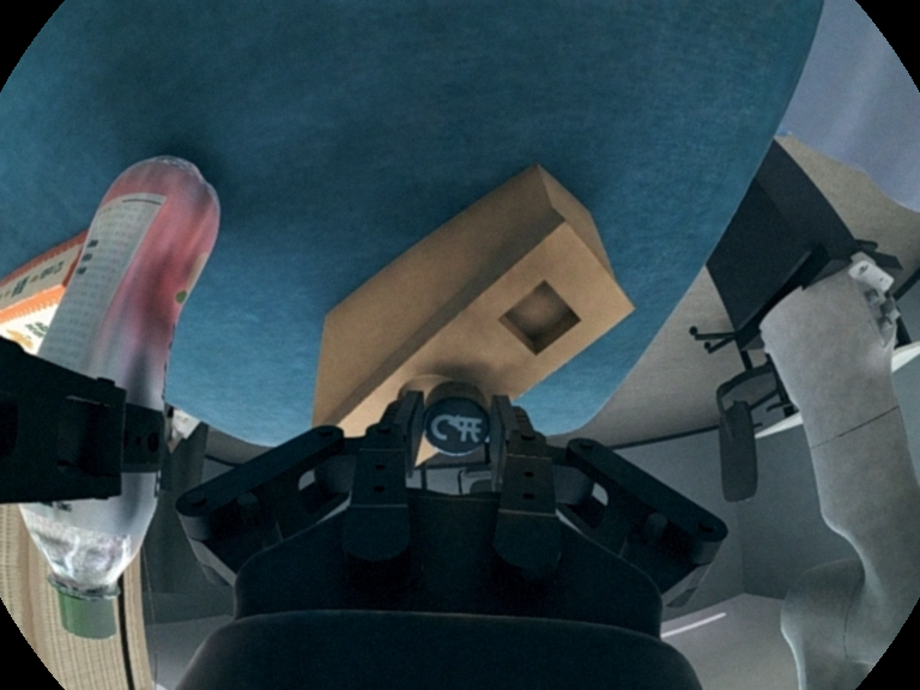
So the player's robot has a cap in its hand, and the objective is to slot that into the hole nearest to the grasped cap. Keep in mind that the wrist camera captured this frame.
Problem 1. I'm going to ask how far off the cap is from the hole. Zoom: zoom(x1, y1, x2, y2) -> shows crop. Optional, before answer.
zoom(330, 290, 550, 510)
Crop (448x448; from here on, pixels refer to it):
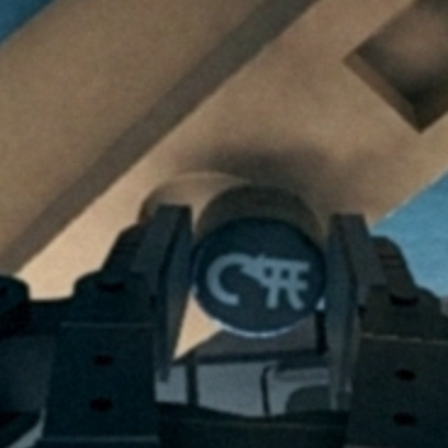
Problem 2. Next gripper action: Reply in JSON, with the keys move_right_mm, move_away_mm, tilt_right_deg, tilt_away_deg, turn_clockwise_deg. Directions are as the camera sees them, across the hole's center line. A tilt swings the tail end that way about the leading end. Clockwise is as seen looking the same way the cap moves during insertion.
{"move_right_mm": -11.2, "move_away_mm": 2.7, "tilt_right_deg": 1, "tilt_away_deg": 17, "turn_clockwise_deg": 0}
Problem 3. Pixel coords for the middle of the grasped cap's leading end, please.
[259, 241]
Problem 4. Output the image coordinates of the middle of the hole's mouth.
[212, 231]
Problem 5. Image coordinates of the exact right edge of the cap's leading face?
[324, 246]
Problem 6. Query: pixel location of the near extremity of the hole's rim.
[215, 172]
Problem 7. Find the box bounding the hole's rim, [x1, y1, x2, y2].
[137, 171, 288, 284]
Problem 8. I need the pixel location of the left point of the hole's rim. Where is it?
[136, 225]
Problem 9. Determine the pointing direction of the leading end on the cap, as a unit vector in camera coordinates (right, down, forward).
[0.01, -0.28, 0.96]
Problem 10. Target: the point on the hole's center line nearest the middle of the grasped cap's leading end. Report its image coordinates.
[210, 246]
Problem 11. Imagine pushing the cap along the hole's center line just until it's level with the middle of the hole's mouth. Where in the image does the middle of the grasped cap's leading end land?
[259, 227]
